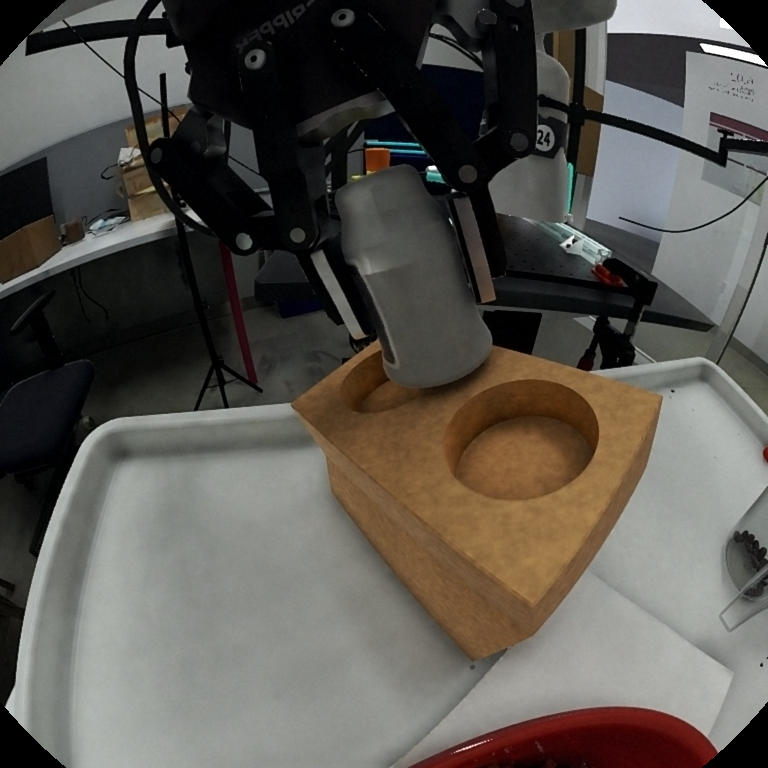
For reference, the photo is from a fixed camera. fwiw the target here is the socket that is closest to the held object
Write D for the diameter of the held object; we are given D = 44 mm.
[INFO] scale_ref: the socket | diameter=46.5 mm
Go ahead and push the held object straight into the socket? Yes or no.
No. Move the held object 21.2 mm to the left and 6.0 mm away from the viewer. Then guide it straight in.
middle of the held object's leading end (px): (437, 352)
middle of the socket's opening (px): (390, 373)
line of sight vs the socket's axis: 58.7 degrees
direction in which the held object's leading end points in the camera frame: [0.35, 0.77, 0.53]
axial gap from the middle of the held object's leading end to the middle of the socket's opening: 4.4 mm
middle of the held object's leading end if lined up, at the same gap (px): (386, 365)
